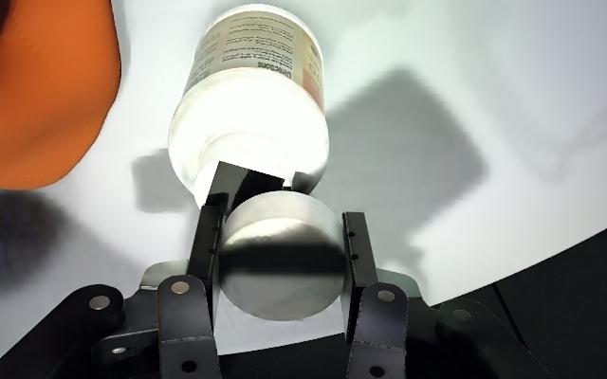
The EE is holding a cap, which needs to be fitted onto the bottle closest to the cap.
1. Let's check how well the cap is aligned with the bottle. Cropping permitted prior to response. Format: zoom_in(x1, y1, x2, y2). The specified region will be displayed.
zoom_in(160, 50, 440, 330)
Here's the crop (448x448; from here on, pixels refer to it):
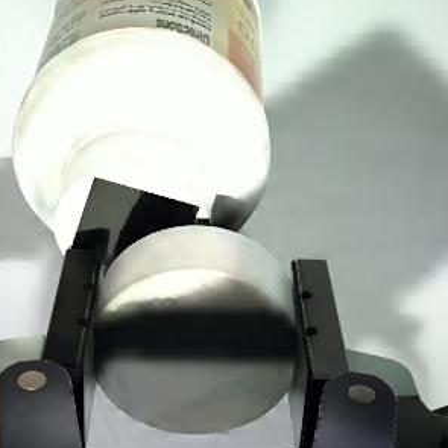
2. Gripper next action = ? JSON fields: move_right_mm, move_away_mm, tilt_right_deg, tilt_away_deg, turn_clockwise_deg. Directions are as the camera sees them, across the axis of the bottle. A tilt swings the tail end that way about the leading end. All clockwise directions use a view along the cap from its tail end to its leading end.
{"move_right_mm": -13.8, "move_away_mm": -12.9, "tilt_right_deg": 0, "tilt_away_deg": 7, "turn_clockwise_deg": 0}
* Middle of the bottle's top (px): [132, 231]
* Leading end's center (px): [196, 309]
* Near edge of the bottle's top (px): [136, 166]
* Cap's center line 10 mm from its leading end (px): [195, 340]
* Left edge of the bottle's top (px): [52, 225]
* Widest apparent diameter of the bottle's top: 158 px
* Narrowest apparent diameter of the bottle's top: 122 px
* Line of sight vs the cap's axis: 36.5°
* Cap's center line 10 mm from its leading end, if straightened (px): [195, 345]
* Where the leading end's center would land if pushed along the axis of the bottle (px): [197, 285]
